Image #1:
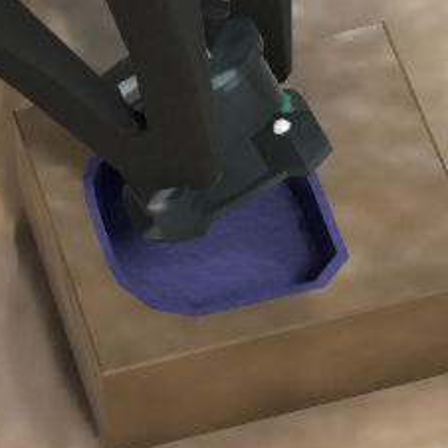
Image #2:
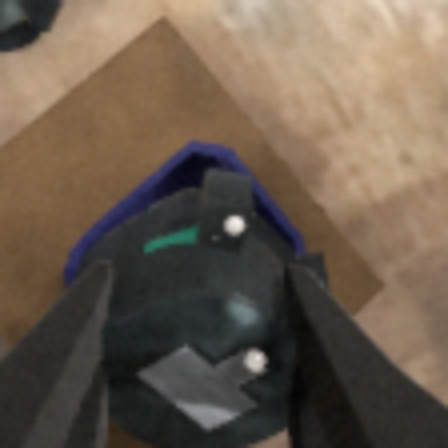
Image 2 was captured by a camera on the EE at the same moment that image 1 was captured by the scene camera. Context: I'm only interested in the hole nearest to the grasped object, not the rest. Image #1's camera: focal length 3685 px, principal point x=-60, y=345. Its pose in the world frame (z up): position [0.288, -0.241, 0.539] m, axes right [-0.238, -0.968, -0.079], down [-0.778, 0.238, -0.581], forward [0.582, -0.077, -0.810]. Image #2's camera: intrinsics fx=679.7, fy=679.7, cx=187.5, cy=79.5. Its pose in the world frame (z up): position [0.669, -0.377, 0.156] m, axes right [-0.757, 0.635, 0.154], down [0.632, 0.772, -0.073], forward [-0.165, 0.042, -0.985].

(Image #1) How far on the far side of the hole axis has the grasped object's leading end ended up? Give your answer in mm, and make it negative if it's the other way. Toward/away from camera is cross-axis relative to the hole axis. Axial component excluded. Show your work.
Image #1: leading end at x=224, y=172, hole at x=210, y=213
Image #2: leading end at x=206, y=275, hole at x=195, y=276
Let g be the gap along the axis, d the offset away from image #1's camera, and s the offset to the right in image #1
s ≈ 2.7 mm
In image #1 it looks 7.1 mm out along the axis: 0.61 g + 0.79 d = 7.1
In image #2 it looks 1.7 mm across the axis (right is positive): -0.97 d + 0.23 s = 1.7
Solving: g = 13.1 mm, d = -1.1 mm
=> -1.1
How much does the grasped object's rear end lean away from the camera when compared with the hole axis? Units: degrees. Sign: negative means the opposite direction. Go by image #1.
25
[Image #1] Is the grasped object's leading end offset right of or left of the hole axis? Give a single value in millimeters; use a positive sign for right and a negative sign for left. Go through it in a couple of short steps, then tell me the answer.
Leading end at x=224, y=172, hole at x=210, y=213
Gap along the axis ≈ 13.0 mm
Pushed straight in, it lands at x=226, y=218
Its miss has a component of 15.4 px right
Scale that way ≈ 5.73 px/mm
Offset = 15.4 / 5.73 = 2.7 mm
=> 2.7
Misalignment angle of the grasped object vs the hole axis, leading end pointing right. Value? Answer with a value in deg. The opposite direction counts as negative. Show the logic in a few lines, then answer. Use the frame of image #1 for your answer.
Leading end at x=224, y=172
10 mm back along its center line: x=197, y=126
If it were straight, that would be at x=223, y=135
The difference has a component of 26.1 px left
At about 5.88 px/mm, that's 26.1 / 5.88 = 4.4 mm
Its rear end leans asin(4.4 / 10) = 26° that way, so its leading end points right
=> 26
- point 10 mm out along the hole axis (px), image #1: x=209, y=178
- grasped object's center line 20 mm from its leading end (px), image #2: x=206, y=376
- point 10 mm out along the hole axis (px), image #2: x=204, y=288
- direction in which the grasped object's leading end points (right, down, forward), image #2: [0.02, -0.50, 0.87]
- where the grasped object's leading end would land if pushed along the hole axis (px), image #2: x=194, y=261
